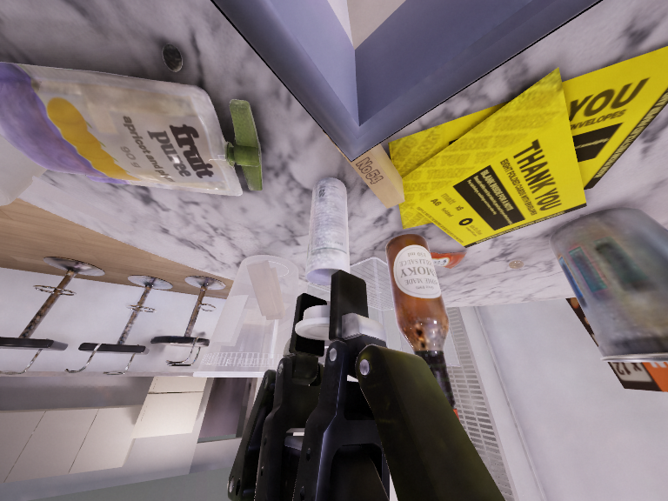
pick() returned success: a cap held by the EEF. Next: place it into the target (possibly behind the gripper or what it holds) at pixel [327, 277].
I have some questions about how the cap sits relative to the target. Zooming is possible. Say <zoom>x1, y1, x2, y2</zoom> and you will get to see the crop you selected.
<zoom>270, 250, 370, 350</zoom>
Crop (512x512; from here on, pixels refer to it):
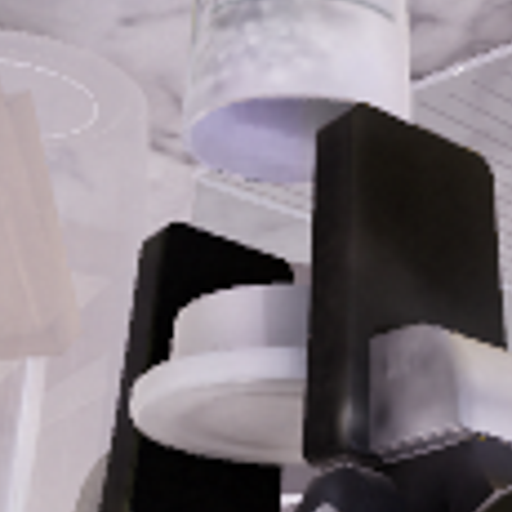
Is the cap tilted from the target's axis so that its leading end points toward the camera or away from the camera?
Away
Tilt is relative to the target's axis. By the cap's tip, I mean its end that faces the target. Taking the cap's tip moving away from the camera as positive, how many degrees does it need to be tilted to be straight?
-6°
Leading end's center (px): (292, 329)
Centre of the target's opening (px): (296, 143)
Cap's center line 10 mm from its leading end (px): (289, 418)
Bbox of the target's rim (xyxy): [189, 95, 405, 182]
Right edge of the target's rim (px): (404, 145)
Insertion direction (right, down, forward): [0.01, -0.86, 0.52]
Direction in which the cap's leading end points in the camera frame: [0.01, -0.80, 0.61]
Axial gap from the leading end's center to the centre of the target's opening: 24 mm
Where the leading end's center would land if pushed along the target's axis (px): (297, 141)
